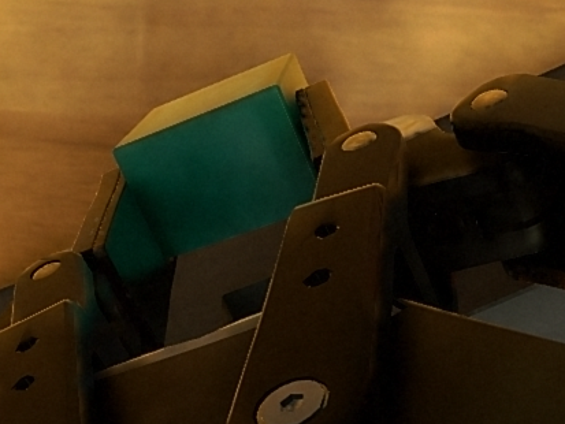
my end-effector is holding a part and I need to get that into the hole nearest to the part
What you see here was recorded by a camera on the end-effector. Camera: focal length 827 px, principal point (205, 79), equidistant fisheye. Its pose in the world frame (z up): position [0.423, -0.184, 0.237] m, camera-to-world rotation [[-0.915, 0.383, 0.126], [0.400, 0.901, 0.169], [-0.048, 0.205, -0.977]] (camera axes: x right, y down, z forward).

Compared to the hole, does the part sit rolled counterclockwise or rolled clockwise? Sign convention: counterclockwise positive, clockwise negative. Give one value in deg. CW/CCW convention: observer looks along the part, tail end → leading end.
-8
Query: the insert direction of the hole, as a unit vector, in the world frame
[0.00, 1.00, 0.00]
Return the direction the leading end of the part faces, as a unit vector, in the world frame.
[-0.01, 1.00, 0.05]
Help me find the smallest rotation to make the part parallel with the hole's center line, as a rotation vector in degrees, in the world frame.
[-3, 0, -1]
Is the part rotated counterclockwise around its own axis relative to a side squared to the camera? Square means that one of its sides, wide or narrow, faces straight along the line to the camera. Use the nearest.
No
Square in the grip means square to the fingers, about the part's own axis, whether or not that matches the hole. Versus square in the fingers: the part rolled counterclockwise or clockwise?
Clockwise
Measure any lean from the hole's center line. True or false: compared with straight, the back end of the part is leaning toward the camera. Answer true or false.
false
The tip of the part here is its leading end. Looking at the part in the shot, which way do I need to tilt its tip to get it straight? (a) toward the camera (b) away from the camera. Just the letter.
b
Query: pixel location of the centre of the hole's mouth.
(298, 300)
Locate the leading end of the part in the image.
(254, 204)
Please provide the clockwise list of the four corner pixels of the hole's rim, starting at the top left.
(222, 295), (367, 239), (389, 306), (216, 369)
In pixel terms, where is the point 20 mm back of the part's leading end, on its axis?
(214, 115)
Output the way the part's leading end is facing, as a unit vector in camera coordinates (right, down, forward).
[0.41, 0.90, 0.12]
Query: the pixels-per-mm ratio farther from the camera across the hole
2.1
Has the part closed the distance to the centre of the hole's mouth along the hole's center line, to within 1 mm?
No
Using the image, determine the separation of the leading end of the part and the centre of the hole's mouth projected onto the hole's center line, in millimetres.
24 mm
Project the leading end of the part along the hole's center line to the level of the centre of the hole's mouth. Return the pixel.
(298, 302)
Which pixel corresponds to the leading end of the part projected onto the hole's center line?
(254, 202)
